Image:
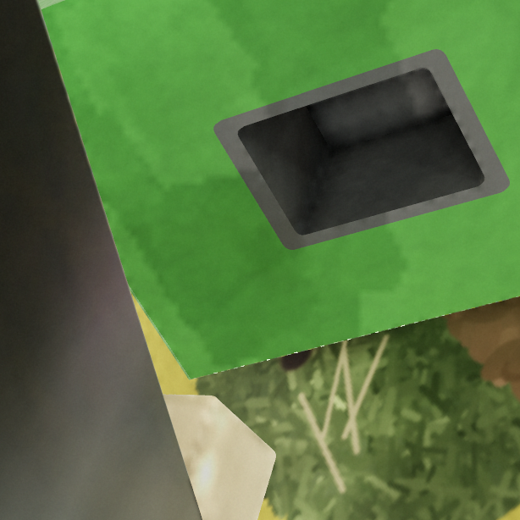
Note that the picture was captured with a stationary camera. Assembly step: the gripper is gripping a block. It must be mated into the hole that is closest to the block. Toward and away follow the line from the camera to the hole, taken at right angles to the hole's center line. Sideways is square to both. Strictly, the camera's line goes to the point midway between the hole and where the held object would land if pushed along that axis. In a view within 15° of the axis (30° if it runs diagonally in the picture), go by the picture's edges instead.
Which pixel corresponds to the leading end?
x=159, y=420
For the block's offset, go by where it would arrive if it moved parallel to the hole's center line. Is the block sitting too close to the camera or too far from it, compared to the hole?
Too far
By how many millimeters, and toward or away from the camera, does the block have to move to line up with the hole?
20.2 mm toward the camera.
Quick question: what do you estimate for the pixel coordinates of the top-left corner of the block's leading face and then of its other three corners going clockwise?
x=38, y=387, x=217, y=392, x=280, y=452, x=108, y=443
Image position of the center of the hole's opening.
x=360, y=156
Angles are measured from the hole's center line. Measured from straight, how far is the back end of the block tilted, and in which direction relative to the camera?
20.9°, away from the camera
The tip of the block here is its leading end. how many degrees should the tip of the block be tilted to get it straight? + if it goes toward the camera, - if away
-20.9°
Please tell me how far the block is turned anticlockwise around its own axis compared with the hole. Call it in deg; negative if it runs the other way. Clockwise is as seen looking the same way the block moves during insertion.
-6.2
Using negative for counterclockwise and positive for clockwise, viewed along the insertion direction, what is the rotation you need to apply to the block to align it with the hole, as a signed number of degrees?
-6.2°
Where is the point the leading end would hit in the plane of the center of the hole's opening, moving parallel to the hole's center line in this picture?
x=243, y=233
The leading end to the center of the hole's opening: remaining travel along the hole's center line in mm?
34.6 mm
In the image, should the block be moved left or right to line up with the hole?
Right
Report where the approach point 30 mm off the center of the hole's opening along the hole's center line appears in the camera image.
x=308, y=307
